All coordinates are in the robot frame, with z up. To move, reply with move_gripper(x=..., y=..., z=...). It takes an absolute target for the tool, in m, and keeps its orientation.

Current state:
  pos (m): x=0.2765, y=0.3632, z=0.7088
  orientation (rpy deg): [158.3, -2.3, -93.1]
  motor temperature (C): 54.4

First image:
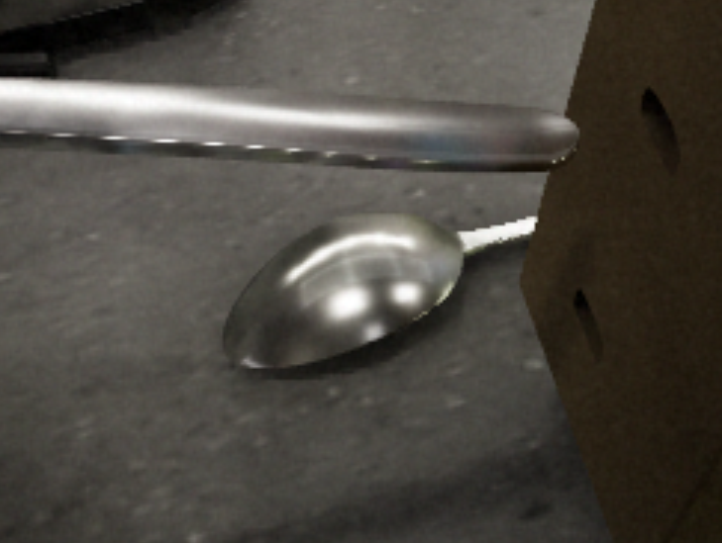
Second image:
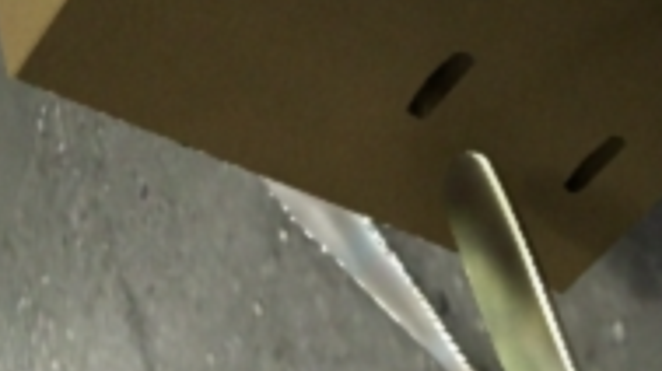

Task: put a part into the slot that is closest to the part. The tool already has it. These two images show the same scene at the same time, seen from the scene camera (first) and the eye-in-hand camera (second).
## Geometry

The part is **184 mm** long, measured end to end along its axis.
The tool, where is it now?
x=0.2765, y=0.3632, z=0.7088
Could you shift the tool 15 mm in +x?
move_gripper(x=0.2915, y=0.3632, z=0.7088)
